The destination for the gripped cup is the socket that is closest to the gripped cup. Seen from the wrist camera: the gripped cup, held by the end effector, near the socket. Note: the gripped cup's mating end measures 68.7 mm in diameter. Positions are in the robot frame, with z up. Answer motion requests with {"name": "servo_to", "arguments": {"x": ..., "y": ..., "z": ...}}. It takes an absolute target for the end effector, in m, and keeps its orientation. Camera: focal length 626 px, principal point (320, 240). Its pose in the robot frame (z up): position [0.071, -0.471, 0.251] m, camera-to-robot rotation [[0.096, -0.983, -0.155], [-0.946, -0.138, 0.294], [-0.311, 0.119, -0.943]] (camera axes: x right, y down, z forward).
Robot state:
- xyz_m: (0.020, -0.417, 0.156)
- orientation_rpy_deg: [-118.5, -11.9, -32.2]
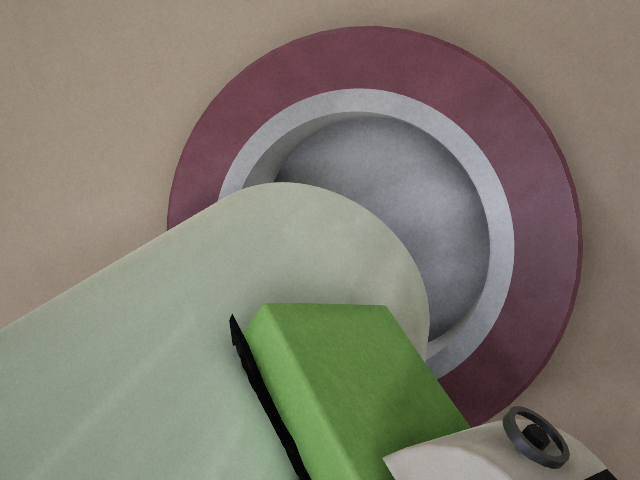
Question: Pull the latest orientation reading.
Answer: [-118.5, -11.9, -32.2]
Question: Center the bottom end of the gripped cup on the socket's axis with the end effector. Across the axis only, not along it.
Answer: {"name": "servo_to", "arguments": {"x": 0.033, "y": -0.424, "z": 0.156}}
